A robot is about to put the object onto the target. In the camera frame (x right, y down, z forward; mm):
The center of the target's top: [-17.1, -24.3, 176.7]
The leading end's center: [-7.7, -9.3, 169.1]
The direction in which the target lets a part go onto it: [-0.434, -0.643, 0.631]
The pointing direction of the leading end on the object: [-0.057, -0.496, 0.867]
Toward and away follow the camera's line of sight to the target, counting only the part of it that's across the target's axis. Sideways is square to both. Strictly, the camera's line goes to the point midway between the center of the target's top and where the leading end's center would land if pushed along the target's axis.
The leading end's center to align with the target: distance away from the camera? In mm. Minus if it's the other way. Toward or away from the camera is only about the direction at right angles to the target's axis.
-5.3
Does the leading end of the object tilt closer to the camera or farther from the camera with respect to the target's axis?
farther
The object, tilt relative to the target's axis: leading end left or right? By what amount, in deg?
right, 13°
